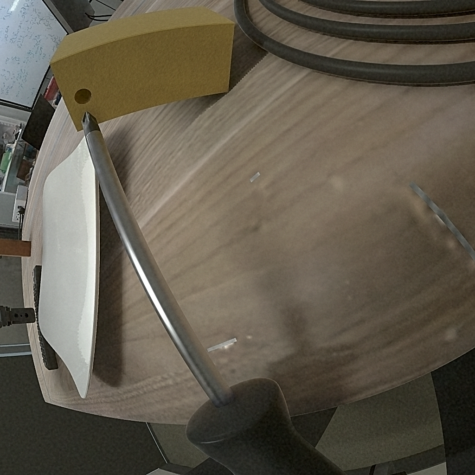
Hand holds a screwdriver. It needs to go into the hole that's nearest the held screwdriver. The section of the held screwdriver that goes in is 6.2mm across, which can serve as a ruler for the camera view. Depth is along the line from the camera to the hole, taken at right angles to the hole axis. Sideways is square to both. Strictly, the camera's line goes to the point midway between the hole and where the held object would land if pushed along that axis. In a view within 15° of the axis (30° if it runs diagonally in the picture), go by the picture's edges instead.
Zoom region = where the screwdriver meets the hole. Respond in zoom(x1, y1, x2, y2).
zoom(40, 60, 140, 160)
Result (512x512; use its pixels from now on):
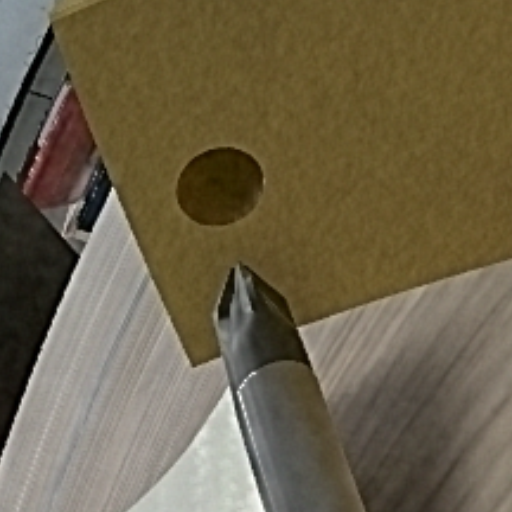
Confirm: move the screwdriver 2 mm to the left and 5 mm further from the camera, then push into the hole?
Not yet. That move goes the wrong way. Tilt the screwdriver's rear end 12° to the left and 6° nearer to the camera, pivoting on its leading end. Shift the screwdriver 2 mm to the left and 5 mm nearer to the camera. Then slide it straight in.
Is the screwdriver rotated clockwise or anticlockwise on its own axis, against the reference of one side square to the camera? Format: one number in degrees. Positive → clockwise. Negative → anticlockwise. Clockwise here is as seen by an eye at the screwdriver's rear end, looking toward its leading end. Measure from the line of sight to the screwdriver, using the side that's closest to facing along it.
-32
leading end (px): [238, 268]
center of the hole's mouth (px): [220, 187]
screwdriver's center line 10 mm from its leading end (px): [262, 348]
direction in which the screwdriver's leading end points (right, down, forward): [-0.51, -0.84, 0.17]
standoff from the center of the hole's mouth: 5 mm
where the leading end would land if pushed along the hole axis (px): [240, 236]
